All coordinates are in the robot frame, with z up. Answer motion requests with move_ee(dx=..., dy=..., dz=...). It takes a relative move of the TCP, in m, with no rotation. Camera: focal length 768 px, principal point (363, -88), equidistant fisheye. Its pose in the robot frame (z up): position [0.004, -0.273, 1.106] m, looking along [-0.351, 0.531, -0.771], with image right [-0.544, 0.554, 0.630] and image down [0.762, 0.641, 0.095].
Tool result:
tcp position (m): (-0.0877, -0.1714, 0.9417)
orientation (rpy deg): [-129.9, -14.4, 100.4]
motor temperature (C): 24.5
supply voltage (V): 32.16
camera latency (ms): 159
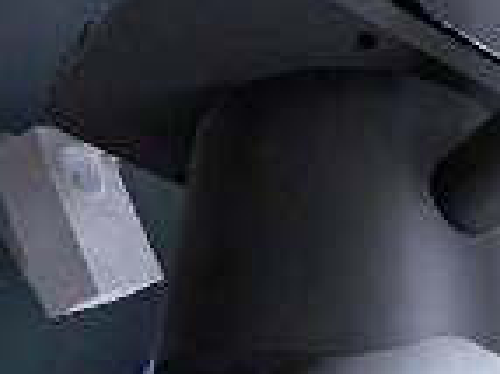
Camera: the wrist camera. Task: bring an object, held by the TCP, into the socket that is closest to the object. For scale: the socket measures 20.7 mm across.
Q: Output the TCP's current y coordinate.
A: -0.1714 m

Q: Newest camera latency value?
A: 159 ms
